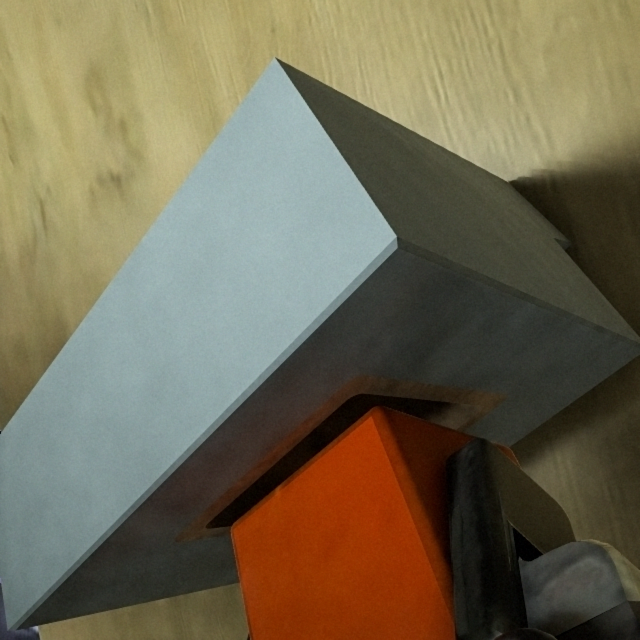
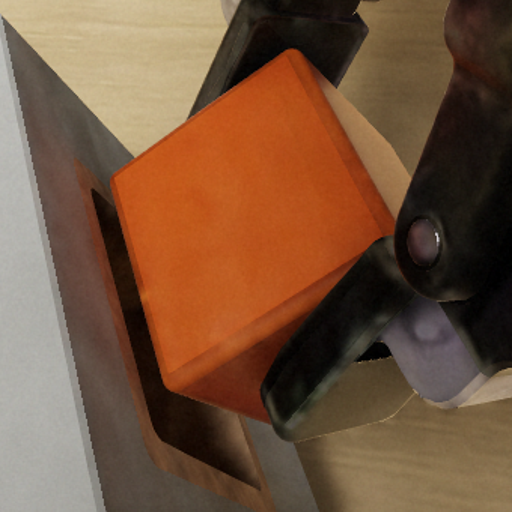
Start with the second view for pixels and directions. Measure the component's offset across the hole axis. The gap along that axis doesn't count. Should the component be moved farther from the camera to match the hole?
No

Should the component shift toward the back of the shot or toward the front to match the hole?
Toward the front

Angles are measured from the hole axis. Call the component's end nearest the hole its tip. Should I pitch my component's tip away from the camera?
No.

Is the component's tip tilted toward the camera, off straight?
No.

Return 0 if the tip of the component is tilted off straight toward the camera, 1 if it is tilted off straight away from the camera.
1

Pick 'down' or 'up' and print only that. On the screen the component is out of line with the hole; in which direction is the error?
up

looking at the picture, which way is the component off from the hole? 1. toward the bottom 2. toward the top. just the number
2

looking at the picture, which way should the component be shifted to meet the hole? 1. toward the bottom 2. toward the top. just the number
1

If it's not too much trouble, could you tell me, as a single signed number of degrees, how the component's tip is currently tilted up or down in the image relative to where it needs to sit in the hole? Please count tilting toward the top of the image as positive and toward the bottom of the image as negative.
-5°

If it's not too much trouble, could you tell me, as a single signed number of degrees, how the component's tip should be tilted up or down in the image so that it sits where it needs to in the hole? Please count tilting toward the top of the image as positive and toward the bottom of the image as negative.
+5°

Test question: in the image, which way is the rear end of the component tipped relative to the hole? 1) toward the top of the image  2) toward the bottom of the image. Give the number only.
1
